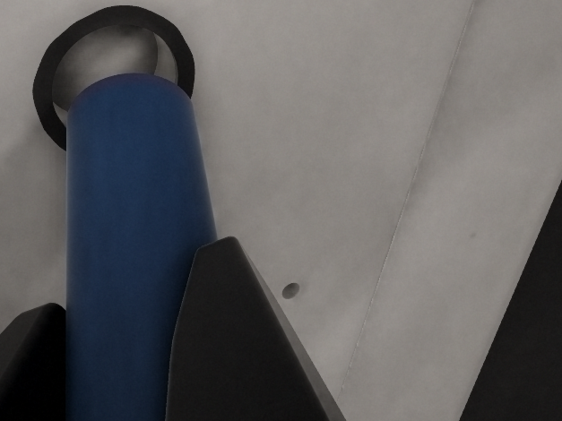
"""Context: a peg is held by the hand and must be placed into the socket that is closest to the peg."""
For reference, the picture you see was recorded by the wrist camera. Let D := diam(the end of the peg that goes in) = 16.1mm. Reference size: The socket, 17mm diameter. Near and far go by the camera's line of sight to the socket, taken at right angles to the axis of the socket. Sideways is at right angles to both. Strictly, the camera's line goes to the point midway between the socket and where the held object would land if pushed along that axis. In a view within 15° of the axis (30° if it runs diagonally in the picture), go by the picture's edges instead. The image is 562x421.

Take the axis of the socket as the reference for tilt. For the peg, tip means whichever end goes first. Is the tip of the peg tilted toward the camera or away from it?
toward

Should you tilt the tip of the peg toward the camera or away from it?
away

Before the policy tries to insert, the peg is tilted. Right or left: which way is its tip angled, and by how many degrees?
Right, 19 degrees

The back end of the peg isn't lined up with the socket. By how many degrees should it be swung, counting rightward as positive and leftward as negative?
+19°

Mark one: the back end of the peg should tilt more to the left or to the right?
right

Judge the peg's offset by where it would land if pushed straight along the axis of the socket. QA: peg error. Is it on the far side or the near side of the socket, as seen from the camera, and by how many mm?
Far side, 1.7 mm
